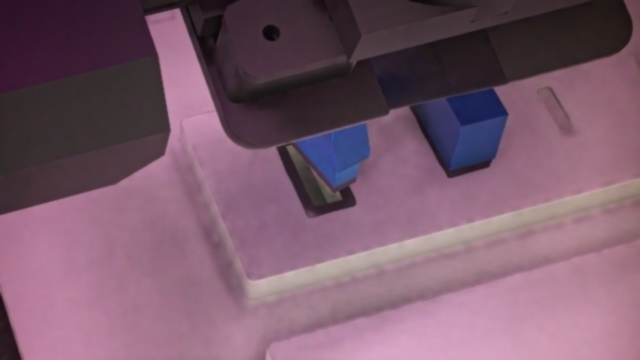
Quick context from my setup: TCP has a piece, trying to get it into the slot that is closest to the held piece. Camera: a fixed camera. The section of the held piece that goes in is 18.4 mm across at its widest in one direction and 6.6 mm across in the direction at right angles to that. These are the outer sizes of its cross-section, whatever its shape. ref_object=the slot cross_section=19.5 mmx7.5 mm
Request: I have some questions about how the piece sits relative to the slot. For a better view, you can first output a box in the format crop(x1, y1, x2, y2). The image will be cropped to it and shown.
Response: crop(260, 100, 410, 250)
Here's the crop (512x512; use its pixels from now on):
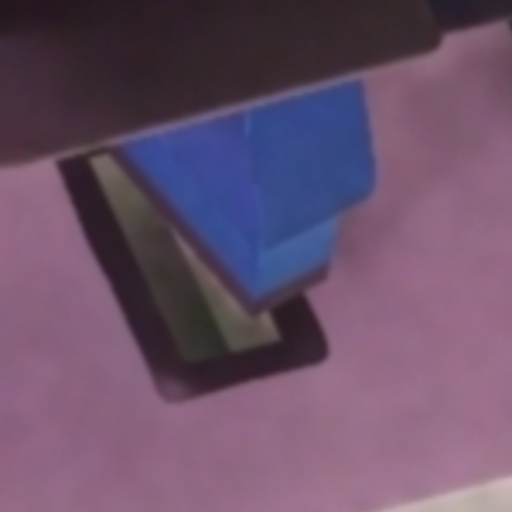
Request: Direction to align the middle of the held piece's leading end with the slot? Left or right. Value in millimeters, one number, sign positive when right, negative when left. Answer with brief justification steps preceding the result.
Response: Lower end at [211, 208], slot at [184, 243]
Gap along the axis ≈ 1.5 mm
Pushed straight in, it lands at [209, 222]
Its miss has a component of 21.4 px right
Scale that way ≈ 14.6 px/mm
Offset = 21.4 / 14.6 = 1.5 mm
Answer: -1.5
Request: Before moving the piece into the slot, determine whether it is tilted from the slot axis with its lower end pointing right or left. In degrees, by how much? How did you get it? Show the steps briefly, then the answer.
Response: Lower end at [211, 208]
10 mm back along its center line: [224, 115]
If it were straight, that would be at [225, 115]
The difference has a component of 0.8 px left
At about 14.94 px/mm, that's 0.8 / 14.94 = 0.1 mm
Its back end leans asin(0.1 / 10) = 1° that way, so its lower end points right
Answer: Right, 1 degree
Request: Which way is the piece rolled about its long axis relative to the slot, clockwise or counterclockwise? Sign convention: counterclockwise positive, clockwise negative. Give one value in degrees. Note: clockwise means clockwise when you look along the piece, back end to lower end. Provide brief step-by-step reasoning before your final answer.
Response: Across its lower end, its midline runs from [172, 228] to [249, 188]
Matched to the slot, that would run from [166, 219] to [255, 197]
So it's rolled about 15° counterclockwise
Answer: 15
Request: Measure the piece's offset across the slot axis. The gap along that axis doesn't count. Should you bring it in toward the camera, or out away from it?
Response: In toward the camera
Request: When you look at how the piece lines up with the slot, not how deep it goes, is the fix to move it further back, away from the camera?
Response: No
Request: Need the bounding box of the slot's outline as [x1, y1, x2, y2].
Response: [83, 125, 287, 365]
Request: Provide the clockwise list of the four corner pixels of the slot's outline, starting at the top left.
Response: [83, 150], [184, 125], [287, 339], [184, 365]
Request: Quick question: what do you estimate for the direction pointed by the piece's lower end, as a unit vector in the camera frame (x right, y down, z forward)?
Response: [-0.09, 0.61, 0.79]
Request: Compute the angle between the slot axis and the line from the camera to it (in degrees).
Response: 39 degrees
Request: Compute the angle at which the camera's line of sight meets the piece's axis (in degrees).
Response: 39 degrees
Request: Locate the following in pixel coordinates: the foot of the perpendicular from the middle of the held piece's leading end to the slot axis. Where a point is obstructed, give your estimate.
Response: [186, 230]
